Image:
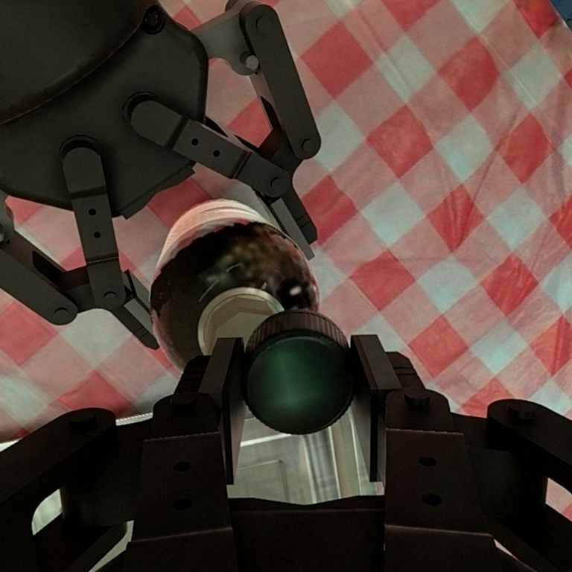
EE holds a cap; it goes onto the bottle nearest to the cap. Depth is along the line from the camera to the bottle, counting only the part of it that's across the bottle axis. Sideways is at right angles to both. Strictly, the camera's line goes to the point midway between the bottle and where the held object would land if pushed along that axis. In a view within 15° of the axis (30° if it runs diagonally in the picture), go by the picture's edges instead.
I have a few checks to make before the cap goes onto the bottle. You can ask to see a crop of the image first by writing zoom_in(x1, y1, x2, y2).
zoom_in(170, 250, 430, 510)
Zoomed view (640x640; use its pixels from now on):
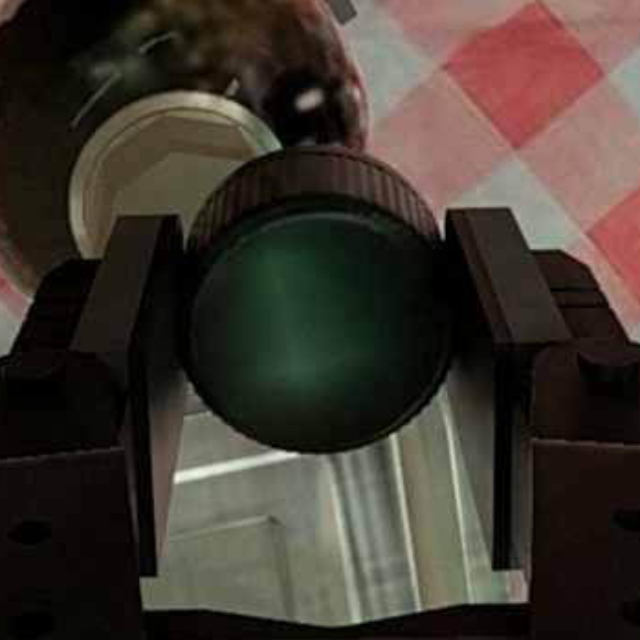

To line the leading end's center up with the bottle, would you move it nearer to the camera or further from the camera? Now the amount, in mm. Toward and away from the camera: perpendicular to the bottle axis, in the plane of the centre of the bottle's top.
6.1 mm nearer

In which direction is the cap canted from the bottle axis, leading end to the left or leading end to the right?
right

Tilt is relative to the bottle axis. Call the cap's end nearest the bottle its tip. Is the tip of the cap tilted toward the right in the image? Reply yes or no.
yes

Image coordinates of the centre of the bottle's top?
(194, 239)

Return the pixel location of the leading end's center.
(314, 267)

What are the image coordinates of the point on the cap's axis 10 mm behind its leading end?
(316, 304)

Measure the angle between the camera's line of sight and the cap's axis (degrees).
23

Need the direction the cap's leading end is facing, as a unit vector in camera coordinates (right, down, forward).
[0.00, -0.27, 0.96]

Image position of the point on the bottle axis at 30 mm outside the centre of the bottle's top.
(223, 332)

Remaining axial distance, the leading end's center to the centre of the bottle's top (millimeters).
8.3 mm

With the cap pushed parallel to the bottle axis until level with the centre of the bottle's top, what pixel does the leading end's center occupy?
(302, 245)

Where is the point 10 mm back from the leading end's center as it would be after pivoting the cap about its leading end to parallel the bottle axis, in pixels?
(331, 298)

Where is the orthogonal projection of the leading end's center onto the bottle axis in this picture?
(201, 261)
